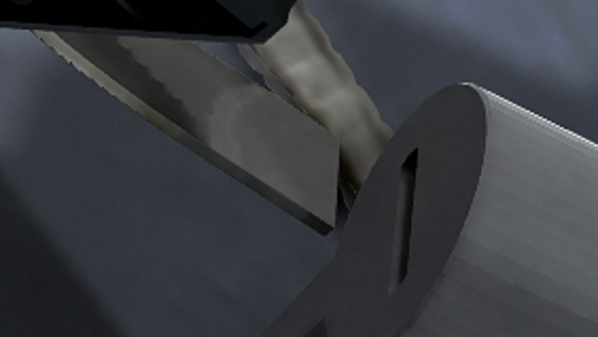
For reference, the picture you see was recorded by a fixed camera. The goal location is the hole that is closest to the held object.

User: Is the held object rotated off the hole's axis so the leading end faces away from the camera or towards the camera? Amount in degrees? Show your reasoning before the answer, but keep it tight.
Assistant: Leading end at (336, 188)
30 mm back along its center line: (136, 75)
If it were straight, that would be at (127, 90)
The difference has a component of 0.8 px towards the camera
At about 2.24 px/mm, that's 0.8 / 2.24 = 0.4 mm
Its tail end leans asin(0.4 / 30) = 1° that way, so its leading end points away from the camera
Answer: Away, 1 deg
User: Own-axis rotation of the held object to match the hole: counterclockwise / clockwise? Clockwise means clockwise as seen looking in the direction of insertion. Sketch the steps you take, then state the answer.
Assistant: Across its leading end, its midline runs from (331, 194) to (341, 182)
Matched to the hole, that would run from (331, 192) to (341, 184)
So it's rolled about 13° counterclockwise
Answer: Clockwise
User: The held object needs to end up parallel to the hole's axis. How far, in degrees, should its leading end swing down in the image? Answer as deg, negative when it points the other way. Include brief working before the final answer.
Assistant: Leading end at (336, 188)
30 mm back along its center line: (136, 75)
If it were straight, that would be at (127, 90)
The difference has a component of 17.1 px up in the image
At about 8.19 px/mm, that's 17.1 / 8.19 = 2.1 mm
Its tail end leans asin(2.1 / 30) = 4° that way, so its leading end points down in the image
Answer: -4
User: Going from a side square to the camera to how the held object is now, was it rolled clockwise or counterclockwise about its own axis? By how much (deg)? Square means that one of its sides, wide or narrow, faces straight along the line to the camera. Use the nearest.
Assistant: Clockwise, 31 deg
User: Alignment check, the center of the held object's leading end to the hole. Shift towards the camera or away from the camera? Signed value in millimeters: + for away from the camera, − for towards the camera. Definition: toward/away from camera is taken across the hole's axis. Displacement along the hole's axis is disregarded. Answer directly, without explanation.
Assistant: -4.9
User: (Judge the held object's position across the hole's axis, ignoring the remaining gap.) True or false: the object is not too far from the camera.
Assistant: False
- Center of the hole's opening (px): (403, 219)
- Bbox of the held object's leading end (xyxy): [330, 135, 342, 243]
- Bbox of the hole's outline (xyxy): [388, 144, 419, 297]
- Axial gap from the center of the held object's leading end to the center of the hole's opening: 8.1 mm
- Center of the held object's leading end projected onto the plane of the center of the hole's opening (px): (390, 214)
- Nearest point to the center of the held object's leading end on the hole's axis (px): (348, 193)
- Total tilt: 4 deg
